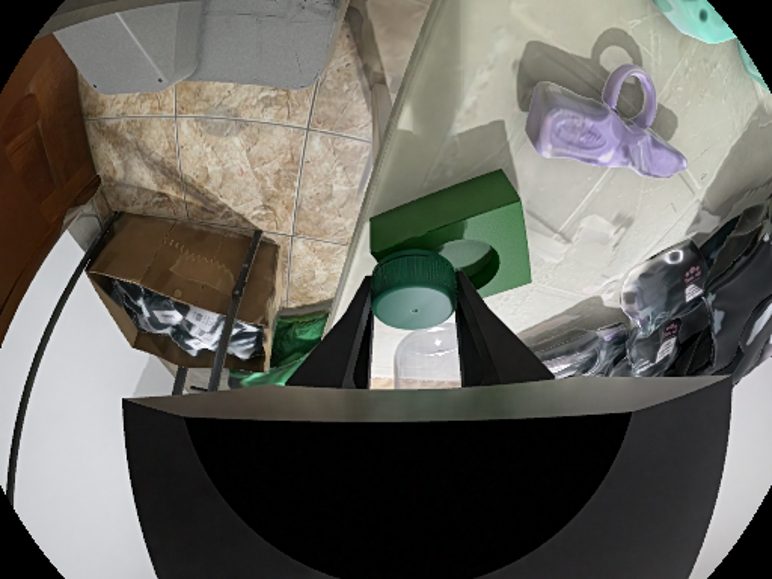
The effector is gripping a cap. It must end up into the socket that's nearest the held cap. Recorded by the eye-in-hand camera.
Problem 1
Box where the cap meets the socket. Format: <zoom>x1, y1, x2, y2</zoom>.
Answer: <zoom>240, 70, 570, 400</zoom>
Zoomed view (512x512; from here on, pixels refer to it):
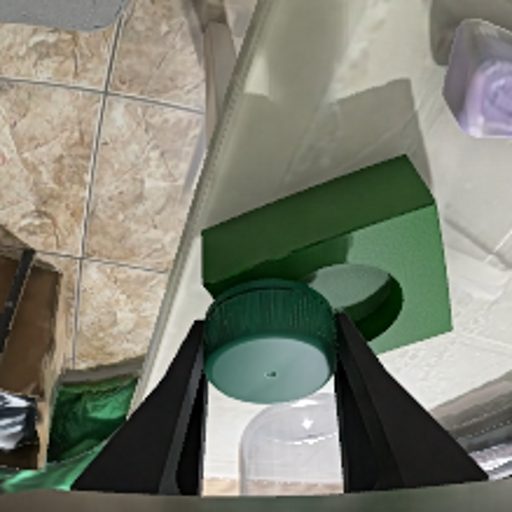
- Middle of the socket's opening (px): [339, 312]
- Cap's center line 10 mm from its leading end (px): [270, 349]
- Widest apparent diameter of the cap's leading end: 130 px
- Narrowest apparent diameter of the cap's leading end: 83 px
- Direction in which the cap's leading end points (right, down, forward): [0.02, -0.79, 0.61]
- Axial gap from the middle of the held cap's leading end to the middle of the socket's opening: 2.6 mm
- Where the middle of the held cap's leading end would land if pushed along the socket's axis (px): [268, 319]
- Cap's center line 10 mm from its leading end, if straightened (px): [272, 350]
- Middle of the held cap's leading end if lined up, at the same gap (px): [340, 318]
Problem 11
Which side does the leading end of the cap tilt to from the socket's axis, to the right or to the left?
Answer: Right
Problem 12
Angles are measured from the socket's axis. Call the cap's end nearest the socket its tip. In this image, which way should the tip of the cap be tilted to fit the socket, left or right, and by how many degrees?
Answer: Left, 4 degrees
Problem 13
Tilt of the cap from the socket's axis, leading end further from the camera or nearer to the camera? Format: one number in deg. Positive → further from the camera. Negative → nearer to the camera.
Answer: 1
